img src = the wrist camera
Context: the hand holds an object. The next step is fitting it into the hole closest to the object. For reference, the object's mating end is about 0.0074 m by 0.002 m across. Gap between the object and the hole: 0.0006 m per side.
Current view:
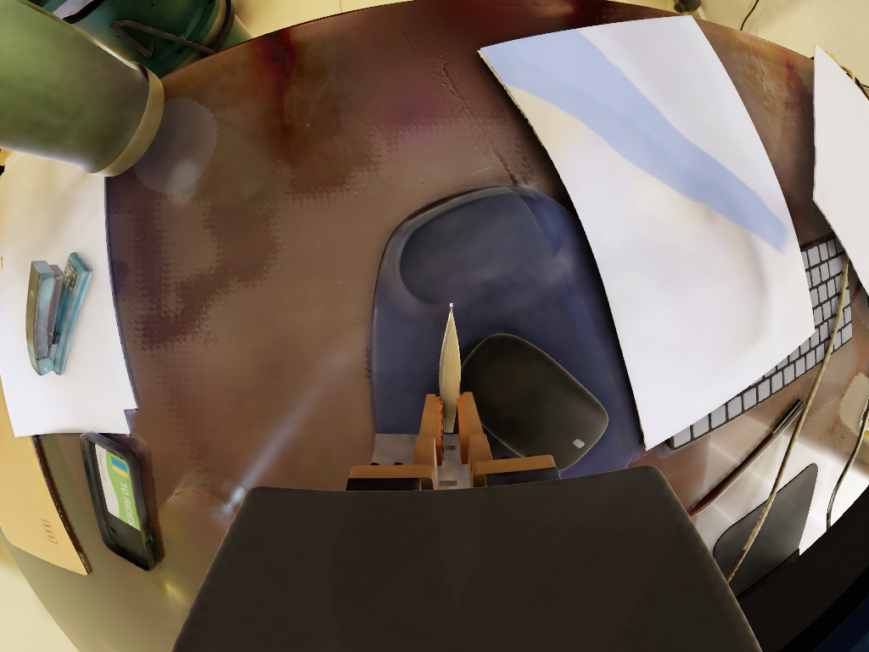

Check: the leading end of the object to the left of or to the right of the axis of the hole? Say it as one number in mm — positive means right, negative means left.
0.2
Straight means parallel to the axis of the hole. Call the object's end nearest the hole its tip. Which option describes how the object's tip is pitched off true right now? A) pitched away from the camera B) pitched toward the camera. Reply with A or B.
B
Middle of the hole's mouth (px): (447, 447)
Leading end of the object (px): (448, 431)
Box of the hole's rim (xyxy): [439, 445, 456, 450]
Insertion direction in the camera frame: [0.01, 0.82, 0.57]
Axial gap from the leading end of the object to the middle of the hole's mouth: 13.8 mm
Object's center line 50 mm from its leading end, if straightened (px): (450, 354)
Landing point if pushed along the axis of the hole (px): (448, 447)
